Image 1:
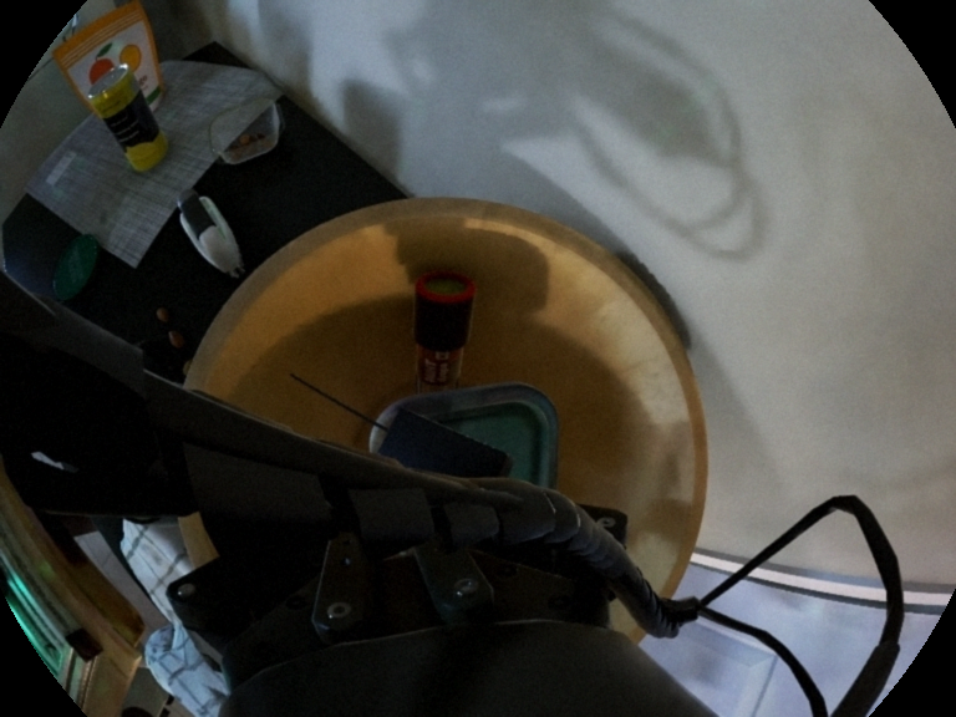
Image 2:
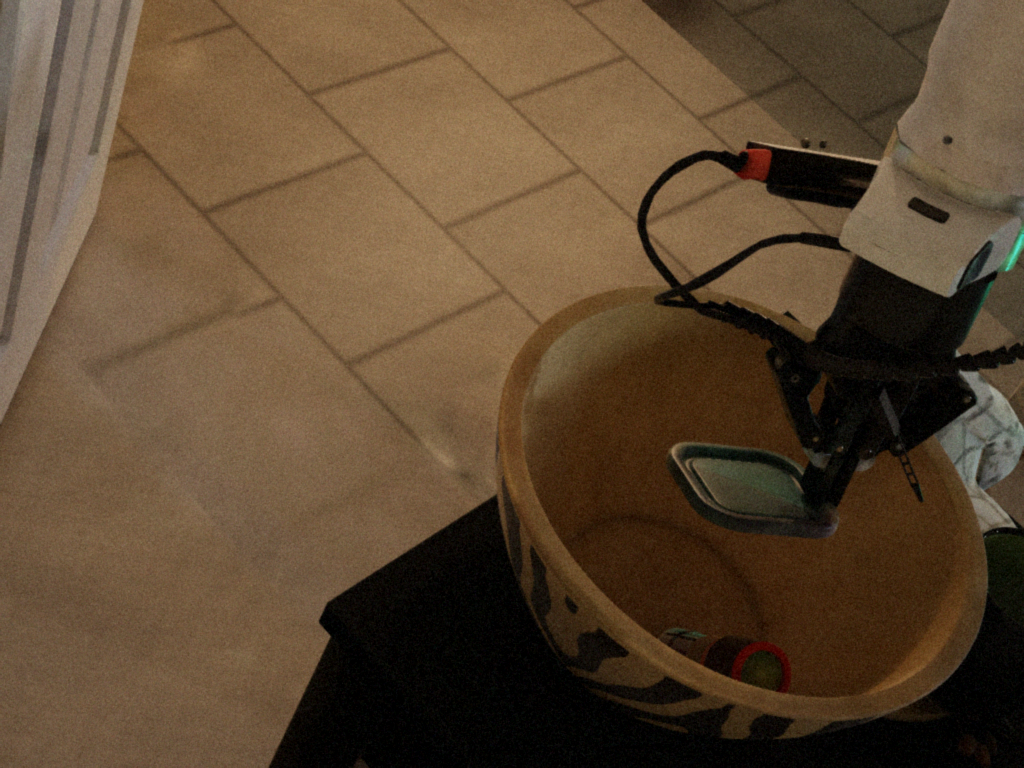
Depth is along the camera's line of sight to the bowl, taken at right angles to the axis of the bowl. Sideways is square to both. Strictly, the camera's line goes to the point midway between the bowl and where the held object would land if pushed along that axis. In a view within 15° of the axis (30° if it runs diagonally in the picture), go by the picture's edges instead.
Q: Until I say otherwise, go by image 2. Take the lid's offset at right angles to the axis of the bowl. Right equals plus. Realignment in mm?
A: -3 mm

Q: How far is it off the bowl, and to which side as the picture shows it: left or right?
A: 3 mm to the right

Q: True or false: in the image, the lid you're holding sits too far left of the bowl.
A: False

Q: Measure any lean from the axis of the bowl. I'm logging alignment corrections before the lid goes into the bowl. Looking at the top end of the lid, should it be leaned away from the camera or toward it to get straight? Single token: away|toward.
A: toward

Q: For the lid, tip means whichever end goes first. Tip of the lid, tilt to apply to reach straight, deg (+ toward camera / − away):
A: -17°

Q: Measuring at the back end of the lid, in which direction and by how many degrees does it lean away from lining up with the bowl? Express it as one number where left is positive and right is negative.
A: +15°
